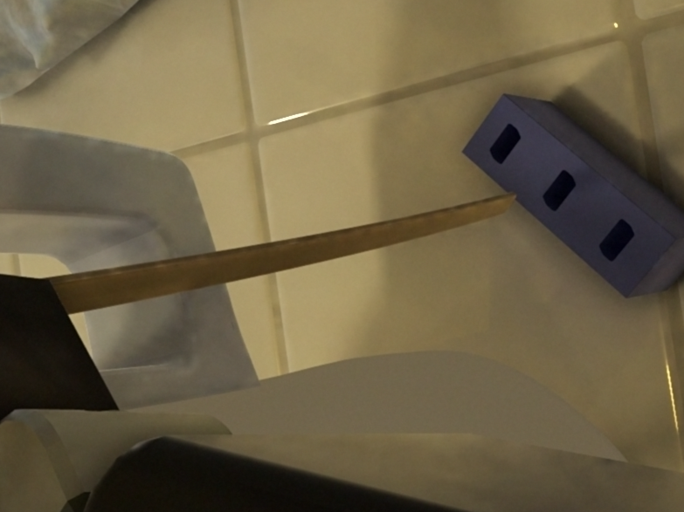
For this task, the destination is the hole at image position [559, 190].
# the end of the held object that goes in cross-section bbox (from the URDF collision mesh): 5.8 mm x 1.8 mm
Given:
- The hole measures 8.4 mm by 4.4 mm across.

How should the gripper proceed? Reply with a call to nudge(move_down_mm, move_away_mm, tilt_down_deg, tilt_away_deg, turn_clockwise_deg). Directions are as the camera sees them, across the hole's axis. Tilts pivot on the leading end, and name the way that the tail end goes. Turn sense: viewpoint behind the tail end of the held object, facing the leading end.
nudge(-2.7, -5.7, -4, 5, 2)
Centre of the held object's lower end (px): (508, 203)
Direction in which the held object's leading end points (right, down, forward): [0.53, -0.12, 0.84]
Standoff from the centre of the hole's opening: 12 mm
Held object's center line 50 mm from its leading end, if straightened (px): (377, 203)
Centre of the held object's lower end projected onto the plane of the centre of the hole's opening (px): (533, 202)
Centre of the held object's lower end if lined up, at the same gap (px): (534, 190)
